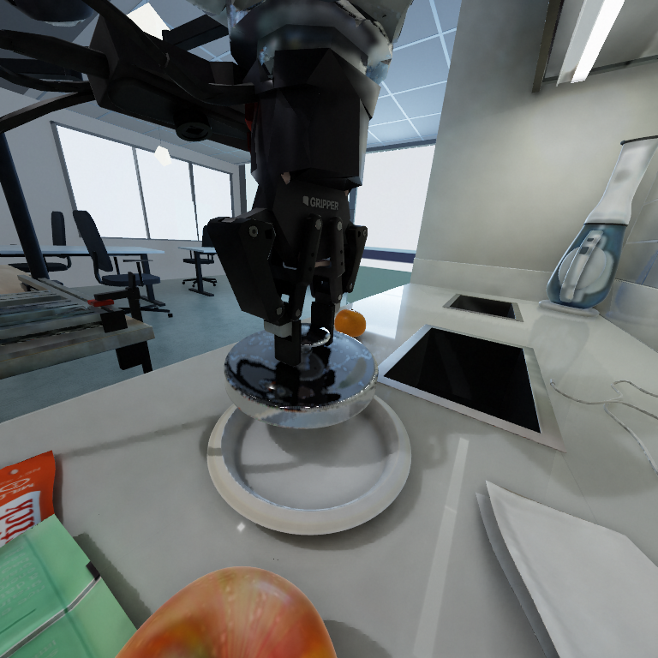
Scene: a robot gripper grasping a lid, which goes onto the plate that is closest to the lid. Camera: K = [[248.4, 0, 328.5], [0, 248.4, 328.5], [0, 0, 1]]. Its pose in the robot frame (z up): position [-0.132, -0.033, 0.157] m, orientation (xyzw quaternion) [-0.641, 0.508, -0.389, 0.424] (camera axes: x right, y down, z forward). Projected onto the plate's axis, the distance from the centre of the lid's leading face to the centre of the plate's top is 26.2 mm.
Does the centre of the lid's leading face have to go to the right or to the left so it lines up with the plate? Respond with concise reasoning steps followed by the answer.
Leading end at [303, 372], plate at [313, 424]
Gap along the axis ≈ 26.2 mm
Pushed straight on, it lands at [302, 397]
Its miss has a component of 12.7 px to the left
Scale that way ≈ 1.16 px/mm
Offset = 12.7 / 1.16 = 10.9 mm
Answer: Right

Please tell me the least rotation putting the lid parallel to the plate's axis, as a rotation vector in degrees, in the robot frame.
[-2, 5, 0]

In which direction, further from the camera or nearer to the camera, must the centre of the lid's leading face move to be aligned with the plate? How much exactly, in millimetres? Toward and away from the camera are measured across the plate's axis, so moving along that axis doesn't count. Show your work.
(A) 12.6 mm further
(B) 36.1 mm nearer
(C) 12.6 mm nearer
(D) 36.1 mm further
Leading end at [303, 372], plate at [313, 424]
Gap along the axis ≈ 26.2 mm
Pushed straight on, it lands at [302, 397]
Its miss has a component of 27.1 px further from the camera
Scale that way ≈ 0.75 px/mm
Offset = 27.1 / 0.75 = 36.1 mm
Answer: B

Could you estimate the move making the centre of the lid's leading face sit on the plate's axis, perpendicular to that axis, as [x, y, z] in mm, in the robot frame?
[-32.6, -19.0, 0.0]

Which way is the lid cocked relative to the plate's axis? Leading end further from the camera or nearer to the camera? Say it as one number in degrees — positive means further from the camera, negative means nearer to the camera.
+5

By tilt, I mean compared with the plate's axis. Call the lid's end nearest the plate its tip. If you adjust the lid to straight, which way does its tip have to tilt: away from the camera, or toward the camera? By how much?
Toward the camera, 5 degrees

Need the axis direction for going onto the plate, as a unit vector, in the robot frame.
[0.00, 0.00, -1.00]

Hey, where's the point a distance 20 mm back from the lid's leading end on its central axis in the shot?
[304, 353]

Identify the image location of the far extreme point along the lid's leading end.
[306, 338]

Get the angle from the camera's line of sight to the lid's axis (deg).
55

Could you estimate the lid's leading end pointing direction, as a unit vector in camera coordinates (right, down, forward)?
[-0.09, 0.90, 0.42]
